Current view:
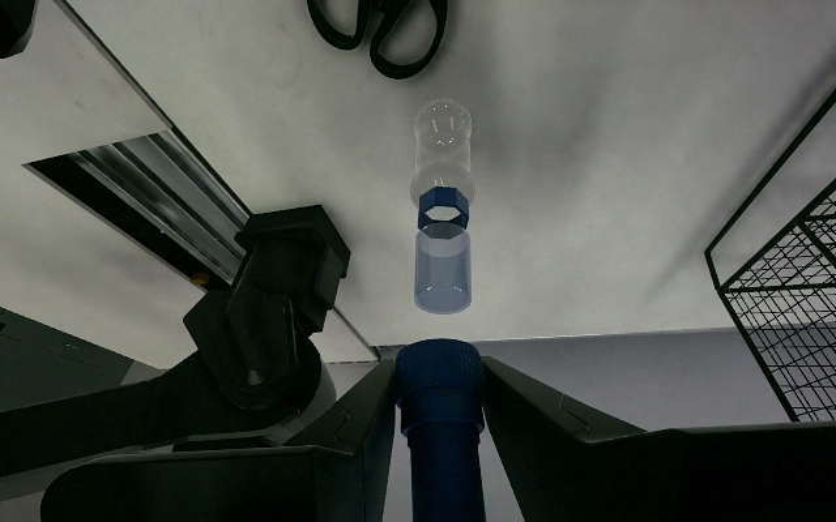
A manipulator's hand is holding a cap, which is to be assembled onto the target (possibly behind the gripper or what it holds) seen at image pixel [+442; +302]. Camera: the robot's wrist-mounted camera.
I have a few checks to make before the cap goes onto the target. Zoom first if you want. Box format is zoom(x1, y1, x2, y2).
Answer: zoom(210, 132, 600, 522)
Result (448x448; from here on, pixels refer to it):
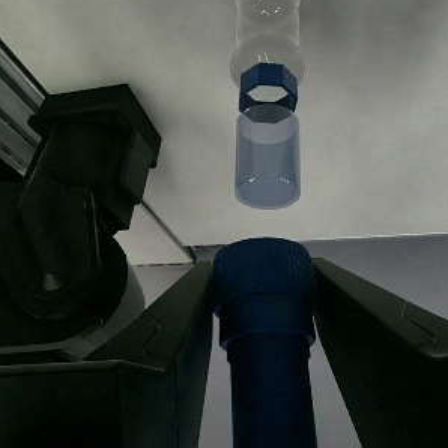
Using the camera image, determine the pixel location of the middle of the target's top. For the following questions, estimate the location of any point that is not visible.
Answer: (267, 195)
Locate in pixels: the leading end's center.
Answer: (261, 260)
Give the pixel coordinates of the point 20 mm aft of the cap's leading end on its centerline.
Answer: (266, 336)
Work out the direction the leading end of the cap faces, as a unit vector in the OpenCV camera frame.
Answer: [-0.03, -0.74, 0.67]
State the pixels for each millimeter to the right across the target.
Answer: 3.2
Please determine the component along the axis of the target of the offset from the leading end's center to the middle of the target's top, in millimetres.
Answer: 19 mm
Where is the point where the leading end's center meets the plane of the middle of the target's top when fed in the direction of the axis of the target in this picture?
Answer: (262, 200)
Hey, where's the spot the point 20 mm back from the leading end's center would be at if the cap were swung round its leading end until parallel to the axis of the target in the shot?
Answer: (260, 338)
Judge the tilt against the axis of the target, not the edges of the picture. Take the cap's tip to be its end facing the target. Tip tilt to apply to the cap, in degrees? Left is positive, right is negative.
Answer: -5°
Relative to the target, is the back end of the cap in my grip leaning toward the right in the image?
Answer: Yes
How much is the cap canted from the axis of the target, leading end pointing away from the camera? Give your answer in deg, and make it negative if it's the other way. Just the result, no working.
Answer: 5
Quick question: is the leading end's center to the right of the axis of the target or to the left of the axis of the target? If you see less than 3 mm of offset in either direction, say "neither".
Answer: neither
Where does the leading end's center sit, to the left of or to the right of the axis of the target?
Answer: left
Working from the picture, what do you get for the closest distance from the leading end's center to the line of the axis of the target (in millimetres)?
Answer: 4 mm
